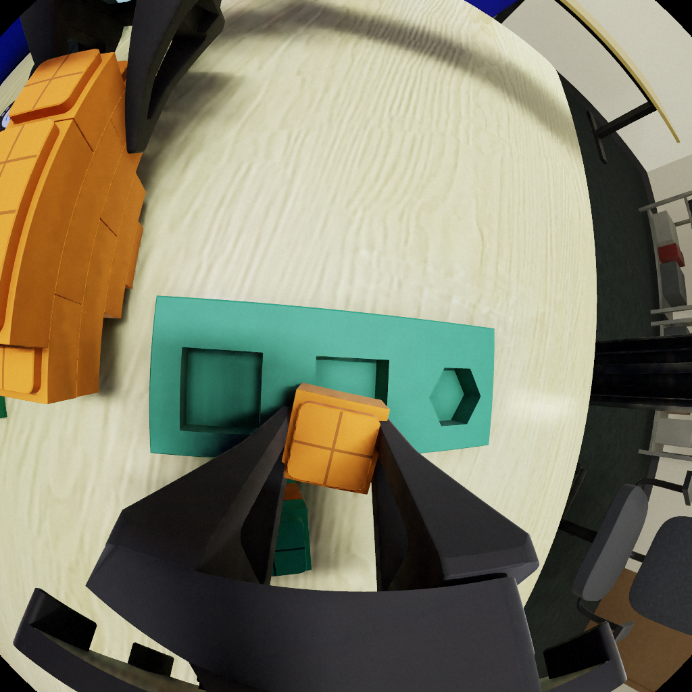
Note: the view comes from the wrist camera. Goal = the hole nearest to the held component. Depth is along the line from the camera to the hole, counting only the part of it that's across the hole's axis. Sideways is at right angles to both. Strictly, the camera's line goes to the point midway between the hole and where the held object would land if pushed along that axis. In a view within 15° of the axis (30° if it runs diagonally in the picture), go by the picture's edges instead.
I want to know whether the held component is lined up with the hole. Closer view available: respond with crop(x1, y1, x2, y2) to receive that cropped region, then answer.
crop(230, 330, 480, 580)
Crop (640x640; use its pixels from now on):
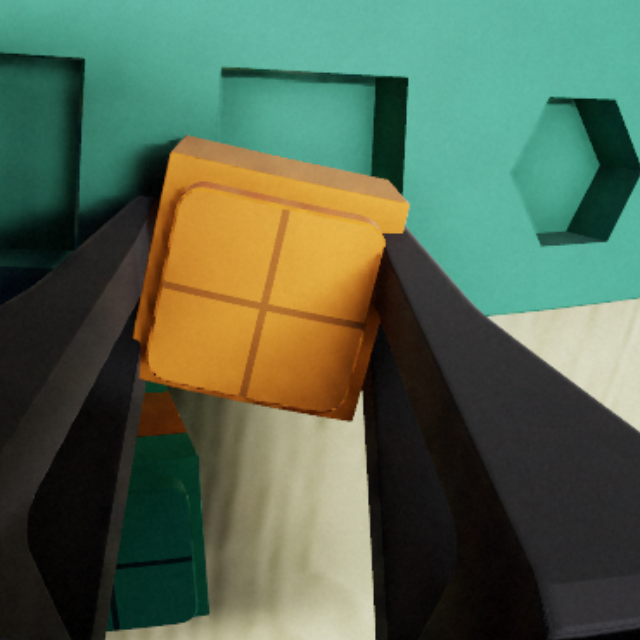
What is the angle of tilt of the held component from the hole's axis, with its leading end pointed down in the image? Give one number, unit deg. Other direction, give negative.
-10
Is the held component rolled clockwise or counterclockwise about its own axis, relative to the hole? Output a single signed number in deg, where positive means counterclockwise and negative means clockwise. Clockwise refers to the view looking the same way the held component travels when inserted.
-10
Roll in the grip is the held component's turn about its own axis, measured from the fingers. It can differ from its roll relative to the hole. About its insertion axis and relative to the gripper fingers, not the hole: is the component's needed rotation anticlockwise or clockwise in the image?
anticlockwise
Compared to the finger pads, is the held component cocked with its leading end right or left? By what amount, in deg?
1° left
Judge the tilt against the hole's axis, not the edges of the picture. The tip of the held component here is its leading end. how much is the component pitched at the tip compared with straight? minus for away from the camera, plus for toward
-12°
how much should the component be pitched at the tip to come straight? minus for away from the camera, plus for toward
+12°
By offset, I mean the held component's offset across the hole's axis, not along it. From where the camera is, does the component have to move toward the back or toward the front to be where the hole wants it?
back
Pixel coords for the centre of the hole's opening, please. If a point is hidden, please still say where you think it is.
(313, 172)
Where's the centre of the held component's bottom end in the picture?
(264, 257)
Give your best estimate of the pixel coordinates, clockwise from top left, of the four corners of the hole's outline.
(220, 66), (408, 77), (398, 267), (211, 271)
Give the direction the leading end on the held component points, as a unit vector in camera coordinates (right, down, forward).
[-0.03, 0.00, 1.00]
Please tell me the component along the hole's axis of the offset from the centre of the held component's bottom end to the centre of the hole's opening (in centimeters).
0.8
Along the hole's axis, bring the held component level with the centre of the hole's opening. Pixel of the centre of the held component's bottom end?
(252, 248)
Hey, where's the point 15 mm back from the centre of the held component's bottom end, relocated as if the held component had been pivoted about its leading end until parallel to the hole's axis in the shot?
(294, 279)
